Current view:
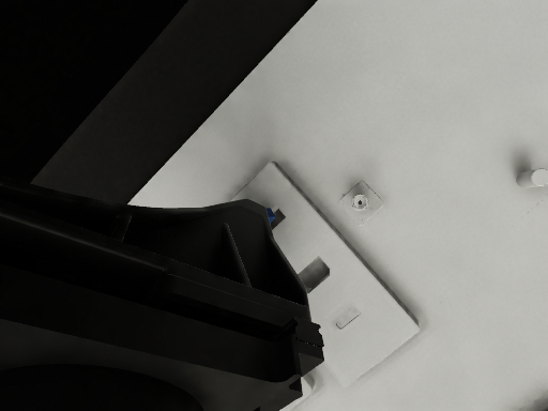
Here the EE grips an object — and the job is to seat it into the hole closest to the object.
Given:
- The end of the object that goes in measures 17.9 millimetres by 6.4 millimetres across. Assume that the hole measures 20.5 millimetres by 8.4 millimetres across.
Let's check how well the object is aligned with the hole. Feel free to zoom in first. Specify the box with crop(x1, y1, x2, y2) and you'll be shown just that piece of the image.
crop(210, 170, 320, 280)
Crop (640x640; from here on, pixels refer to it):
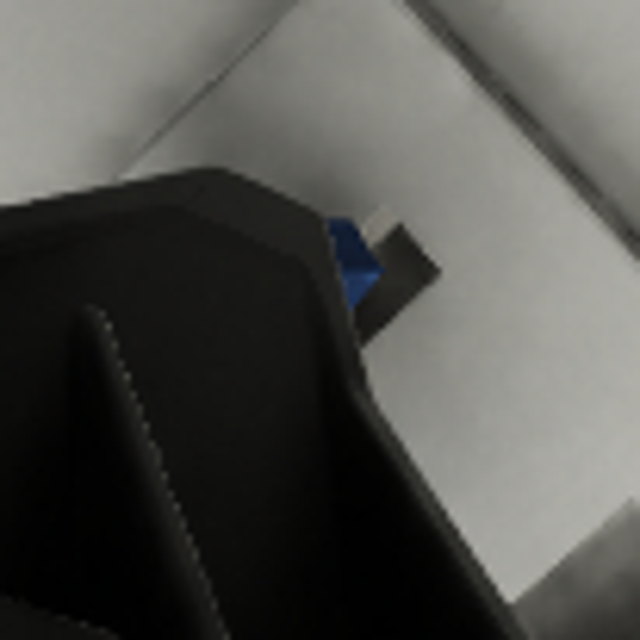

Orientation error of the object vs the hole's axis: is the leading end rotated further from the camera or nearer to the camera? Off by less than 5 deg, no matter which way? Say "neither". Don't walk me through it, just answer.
Nearer

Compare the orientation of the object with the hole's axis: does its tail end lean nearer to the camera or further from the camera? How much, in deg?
Further, 28 deg

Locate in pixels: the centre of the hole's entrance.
[337, 310]

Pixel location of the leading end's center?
[317, 308]

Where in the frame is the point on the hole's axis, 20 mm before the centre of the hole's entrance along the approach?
[268, 319]

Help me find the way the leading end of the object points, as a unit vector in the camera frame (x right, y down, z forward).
[0.70, 0.02, 0.71]

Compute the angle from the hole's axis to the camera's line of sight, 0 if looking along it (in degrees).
18 deg

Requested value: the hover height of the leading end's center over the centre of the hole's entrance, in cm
0.50 cm

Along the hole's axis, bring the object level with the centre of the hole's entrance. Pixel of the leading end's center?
[333, 306]
